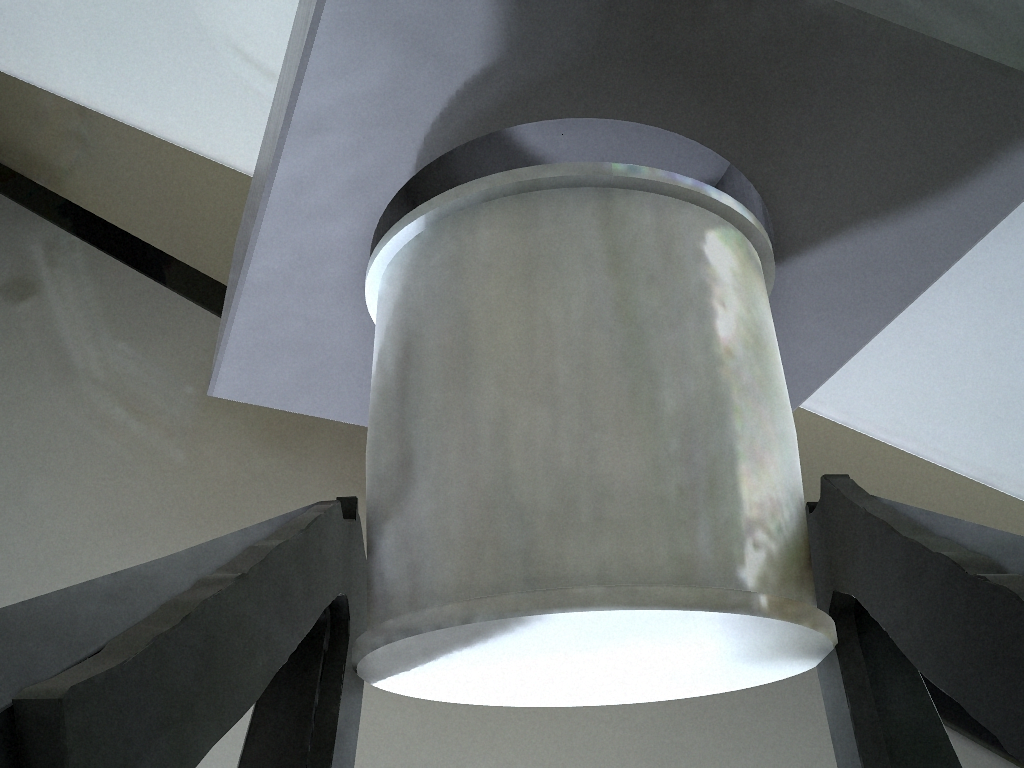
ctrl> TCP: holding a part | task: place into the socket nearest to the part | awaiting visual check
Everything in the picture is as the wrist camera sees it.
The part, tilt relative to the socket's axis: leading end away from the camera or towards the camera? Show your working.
Leading end at (568, 285)
30 mm back along its center line: (582, 522)
If it were straight, that would be at (580, 504)
The difference has a component of 21.5 px away from the camera
At about 4.46 px/mm, that's 21.5 / 4.46 = 4.8 mm
Its rear end leans asin(4.8 / 30) = 9° that way, so its leading end points towards the camera
Answer: towards
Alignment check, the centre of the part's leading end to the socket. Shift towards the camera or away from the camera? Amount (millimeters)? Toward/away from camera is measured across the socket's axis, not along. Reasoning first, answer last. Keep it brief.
Leading end at (568, 285), socket at (570, 274)
Gap along the axis ≈ 9.0 mm
Pushed straight in, it lands at (565, 230)
Its miss has a component of 44.0 px towards the camera
Scale that way ≈ 5.24 px/mm
Offset = 44.0 / 5.24 = 8.4 mm
Answer: 8.4 mm away
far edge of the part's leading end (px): (573, 374)
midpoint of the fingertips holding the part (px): (583, 540)
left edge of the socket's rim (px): (373, 287)
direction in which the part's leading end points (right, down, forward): [-0.03, -0.90, 0.44]
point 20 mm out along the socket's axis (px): (578, 399)
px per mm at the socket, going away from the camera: 5.0
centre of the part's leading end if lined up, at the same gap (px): (574, 328)
